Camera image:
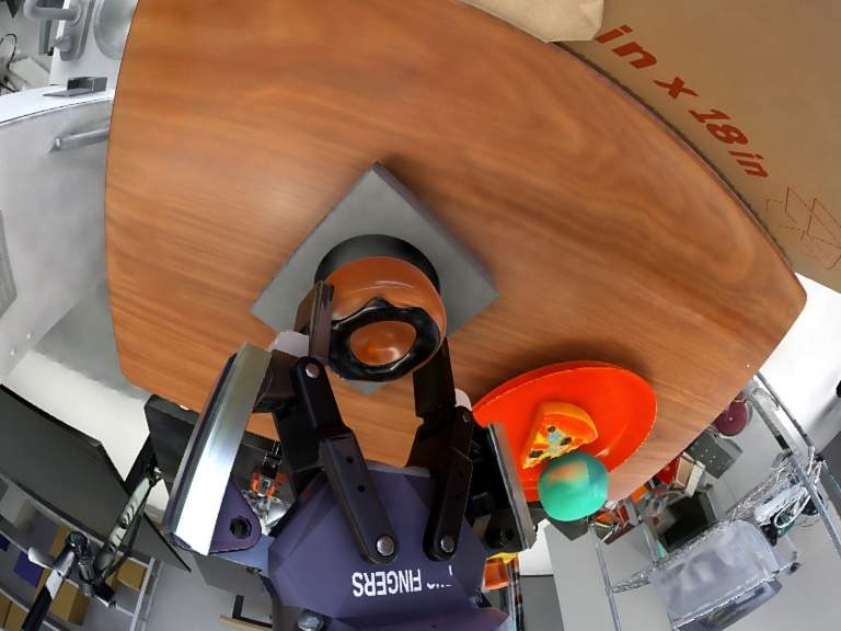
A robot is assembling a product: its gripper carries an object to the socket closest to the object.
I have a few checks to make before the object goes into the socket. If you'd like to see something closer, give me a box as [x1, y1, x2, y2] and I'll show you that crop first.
[300, 160, 520, 380]
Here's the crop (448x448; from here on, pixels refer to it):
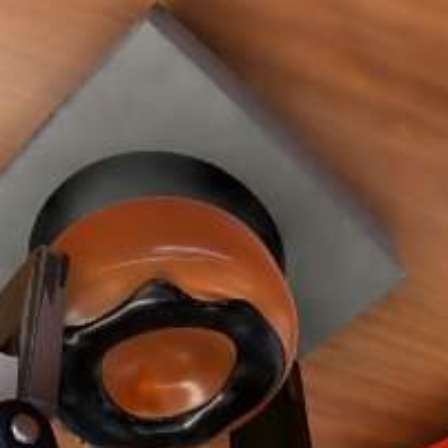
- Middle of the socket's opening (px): (154, 274)
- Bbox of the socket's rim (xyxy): [28, 150, 285, 377]
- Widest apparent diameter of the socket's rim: 259 px
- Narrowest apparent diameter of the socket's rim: 224 px
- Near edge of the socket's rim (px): (177, 153)
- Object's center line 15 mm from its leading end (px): (160, 343)
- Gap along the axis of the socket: 13 mm
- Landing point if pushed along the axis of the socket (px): (155, 273)
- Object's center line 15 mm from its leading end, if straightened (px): (144, 339)

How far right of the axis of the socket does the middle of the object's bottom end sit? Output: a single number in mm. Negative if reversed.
0

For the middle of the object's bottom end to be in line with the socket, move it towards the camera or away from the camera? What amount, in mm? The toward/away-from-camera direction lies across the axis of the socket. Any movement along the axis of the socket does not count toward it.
0 mm

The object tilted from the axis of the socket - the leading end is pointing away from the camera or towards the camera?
Towards

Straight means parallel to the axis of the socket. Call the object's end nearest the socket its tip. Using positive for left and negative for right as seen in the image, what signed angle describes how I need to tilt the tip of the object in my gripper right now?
-14°

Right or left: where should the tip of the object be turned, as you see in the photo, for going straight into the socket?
right
